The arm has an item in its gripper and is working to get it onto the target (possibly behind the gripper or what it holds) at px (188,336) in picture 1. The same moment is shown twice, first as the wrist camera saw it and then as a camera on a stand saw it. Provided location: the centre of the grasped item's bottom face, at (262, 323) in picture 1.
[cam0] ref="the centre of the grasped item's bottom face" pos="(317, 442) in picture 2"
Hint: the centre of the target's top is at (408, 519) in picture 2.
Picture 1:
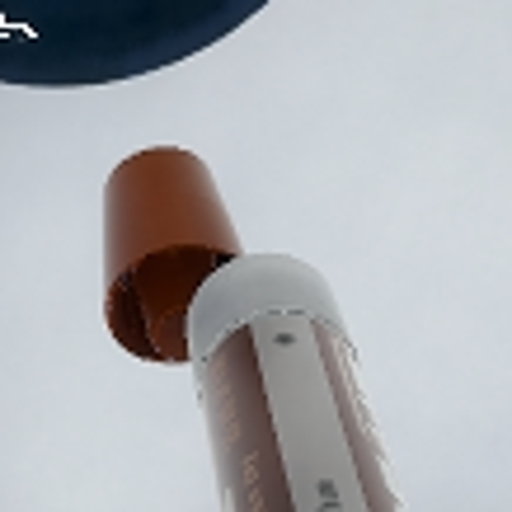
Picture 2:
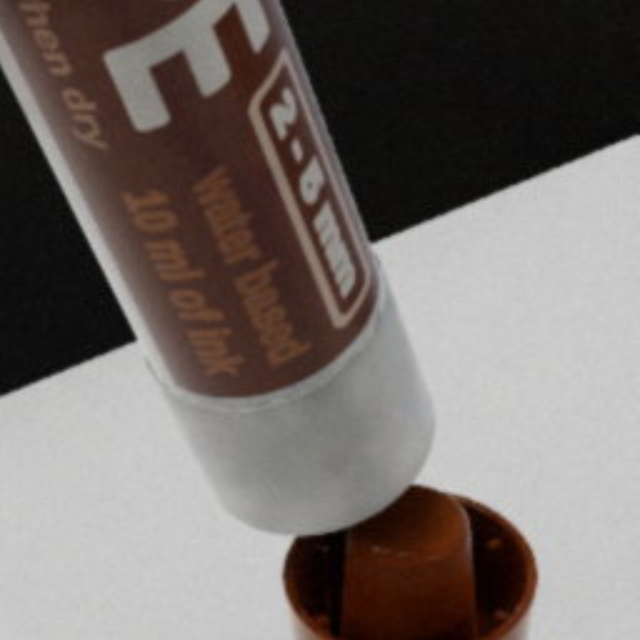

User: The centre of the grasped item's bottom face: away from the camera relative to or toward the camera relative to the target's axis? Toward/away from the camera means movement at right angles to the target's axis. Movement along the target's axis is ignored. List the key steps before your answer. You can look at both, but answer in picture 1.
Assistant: Picture 1: leading end at (262, 323), target at (188, 336)
Picture 2: leading end at (317, 442), target at (408, 519)
Let g be the gap along the axis, d the offset away from picture 1's camera, and s the offset to the right in picture 1
s ≈ 8.8 mm
In picture 1 it looks 0.2 mm out along the axis: 0.66 g + 0.75 d - 0.02 s = 0.2
In picture 2 it looks -6.6 mm across the axis (right is positive): 0.8 d - 0.61 s = -6.6
Solving: g = 2.3 mm, d = -1.5 mm
=> Toward

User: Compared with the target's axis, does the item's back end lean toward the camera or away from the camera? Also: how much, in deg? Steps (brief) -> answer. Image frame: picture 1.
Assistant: Leading end at (262, 323)
30 mm back along its center line: (294, 444)
If it were straight, that would be at (308, 505)
The difference has a component of 55.5 px toward the camera
At about 6.71 px/mm, that's 55.5 / 6.71 = 8.3 mm
Its back end leans asin(8.3 / 30) = 16° that way, so its leading end points away from the camera
=> Toward, 16 degrees

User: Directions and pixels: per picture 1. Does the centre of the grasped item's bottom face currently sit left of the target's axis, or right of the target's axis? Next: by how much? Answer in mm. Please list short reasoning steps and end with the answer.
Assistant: Leading end at (262, 323), target at (188, 336)
Gap along the axis ≈ 2.4 mm
Pushed straight on, it lands at (259, 309)
Its miss has a component of 75.7 px right
Scale that way ≈ 8.57 px/mm
Offset = 75.7 / 8.57 = 8.8 mm
=> Right, 8.8 mm
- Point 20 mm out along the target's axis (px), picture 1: (212, 453)
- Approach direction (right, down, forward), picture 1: [-0.07, -0.69, 0.72]
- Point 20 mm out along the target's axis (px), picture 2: (407, 313)
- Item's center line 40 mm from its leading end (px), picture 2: (160, 81)
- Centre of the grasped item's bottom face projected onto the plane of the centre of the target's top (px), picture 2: (318, 464)

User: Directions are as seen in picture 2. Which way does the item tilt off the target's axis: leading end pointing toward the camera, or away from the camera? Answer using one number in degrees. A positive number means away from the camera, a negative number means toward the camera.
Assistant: 10

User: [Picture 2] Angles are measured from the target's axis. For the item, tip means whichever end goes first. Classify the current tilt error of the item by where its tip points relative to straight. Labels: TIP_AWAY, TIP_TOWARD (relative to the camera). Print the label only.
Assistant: TIP_AWAY
